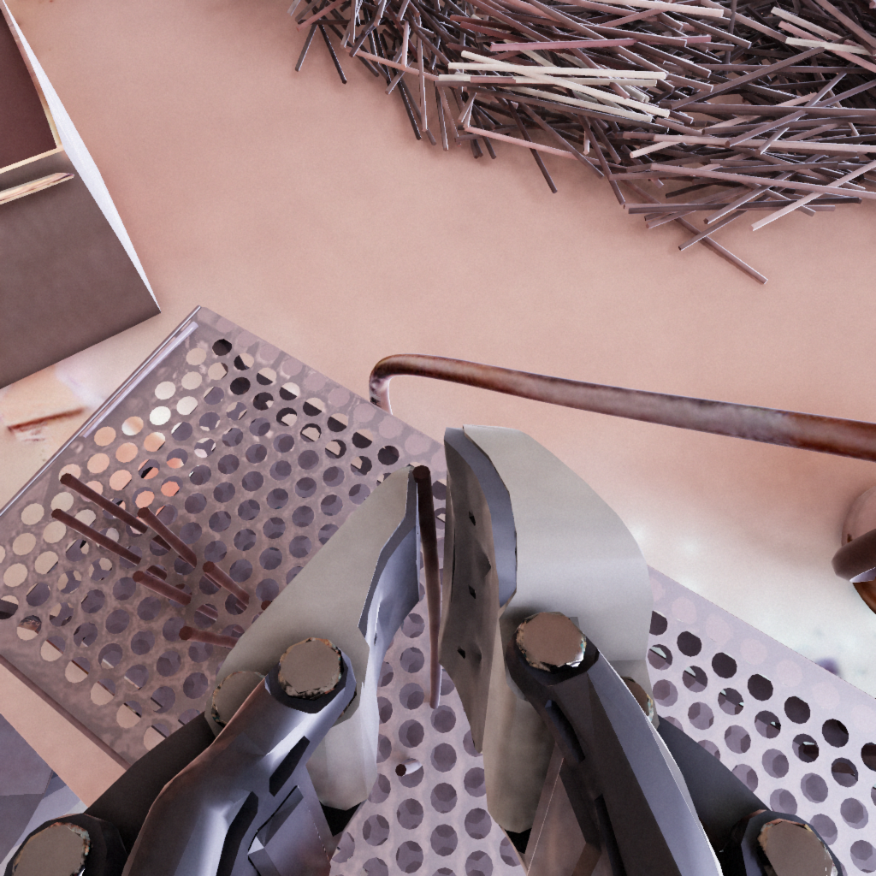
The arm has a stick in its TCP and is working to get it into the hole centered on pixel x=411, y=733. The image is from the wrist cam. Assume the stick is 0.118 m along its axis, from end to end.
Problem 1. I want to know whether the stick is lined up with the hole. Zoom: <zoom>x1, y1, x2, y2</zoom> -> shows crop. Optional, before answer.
<zoom>370, 660, 510, 800</zoom>
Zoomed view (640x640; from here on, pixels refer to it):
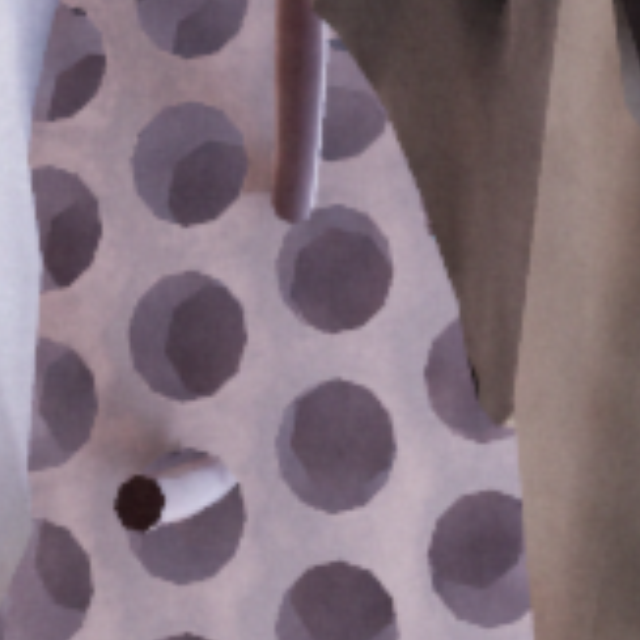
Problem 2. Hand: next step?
Swing the stick's back end 16° toward the bottom of the picture, pivoting on its leading end. Shift the stick 7 mm to the left and 8 mm toward the bottom of the picture. Then push it straight in.
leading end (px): (293, 202)
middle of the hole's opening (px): (187, 335)
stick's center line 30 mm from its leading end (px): (284, 32)
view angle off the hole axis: 3°
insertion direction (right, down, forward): [0.02, 0.42, 0.91]
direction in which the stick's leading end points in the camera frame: [0.01, 0.65, 0.76]
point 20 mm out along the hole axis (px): (168, 332)
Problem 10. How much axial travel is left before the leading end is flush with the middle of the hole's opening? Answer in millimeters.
Can't tell exactly when looking along the axis: roughly 0 to 11 mm. A look from the side would settle it.
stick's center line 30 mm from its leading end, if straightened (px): (279, 176)
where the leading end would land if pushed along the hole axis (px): (294, 205)
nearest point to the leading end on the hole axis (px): (184, 335)
